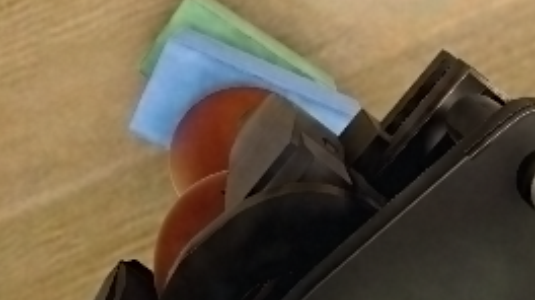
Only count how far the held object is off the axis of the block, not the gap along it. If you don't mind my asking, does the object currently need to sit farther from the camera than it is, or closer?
closer
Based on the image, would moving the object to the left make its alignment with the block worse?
No
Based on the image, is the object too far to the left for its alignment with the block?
No
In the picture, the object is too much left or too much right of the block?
Too much right
